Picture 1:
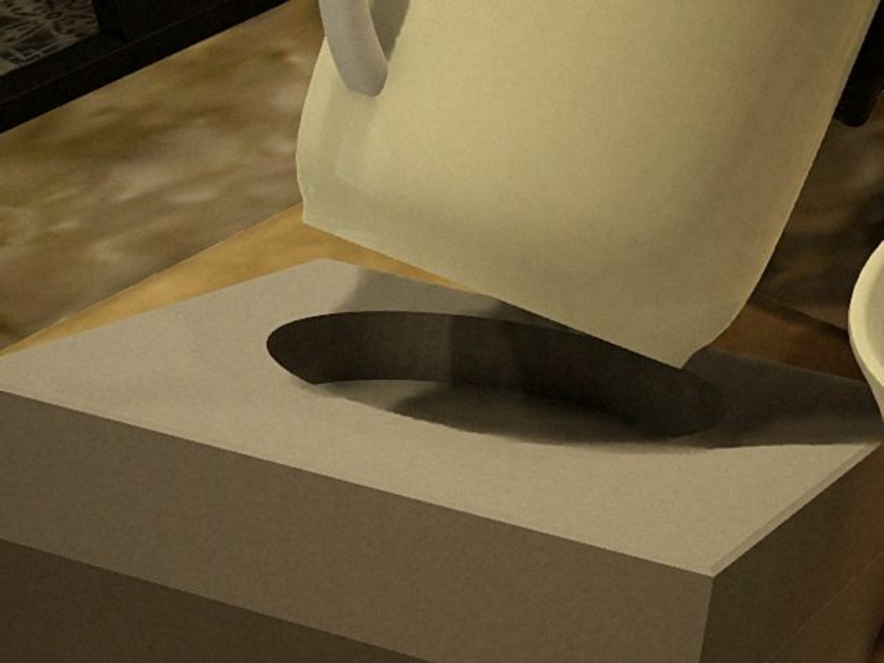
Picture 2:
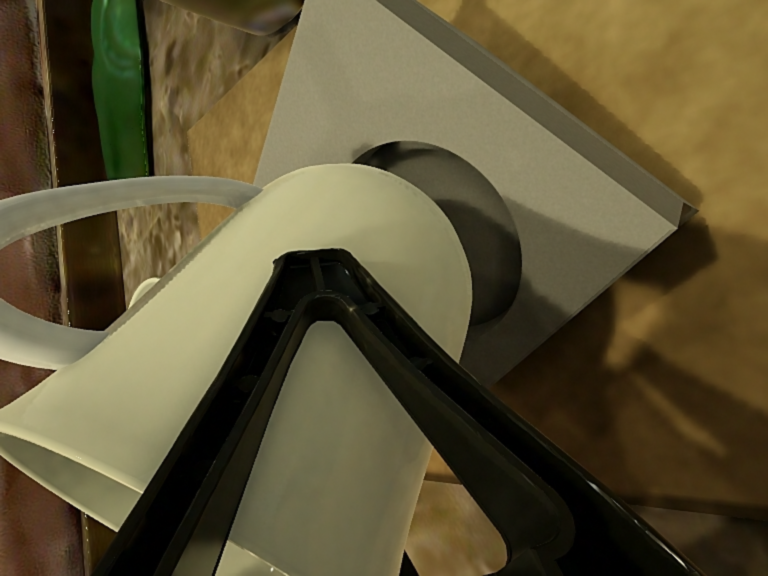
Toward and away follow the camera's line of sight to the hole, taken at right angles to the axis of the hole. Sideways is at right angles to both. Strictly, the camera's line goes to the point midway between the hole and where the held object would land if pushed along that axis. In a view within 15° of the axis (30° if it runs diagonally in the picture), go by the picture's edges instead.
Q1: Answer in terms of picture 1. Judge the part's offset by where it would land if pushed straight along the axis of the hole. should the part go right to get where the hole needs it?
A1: yes

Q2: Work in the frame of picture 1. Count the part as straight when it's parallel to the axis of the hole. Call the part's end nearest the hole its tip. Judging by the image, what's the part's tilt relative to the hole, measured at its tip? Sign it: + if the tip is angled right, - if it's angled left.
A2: -13°

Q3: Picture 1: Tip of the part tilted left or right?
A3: Left

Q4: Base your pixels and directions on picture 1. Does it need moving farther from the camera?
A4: Yes.

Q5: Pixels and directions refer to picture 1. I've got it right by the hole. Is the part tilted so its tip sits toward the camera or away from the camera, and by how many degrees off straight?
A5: Tip toward the camera, 12°

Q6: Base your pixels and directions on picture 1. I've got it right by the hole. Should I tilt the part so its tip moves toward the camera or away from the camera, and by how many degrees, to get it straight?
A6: Tip away from the camera, 12°

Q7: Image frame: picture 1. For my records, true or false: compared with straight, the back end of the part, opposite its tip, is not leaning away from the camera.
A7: False
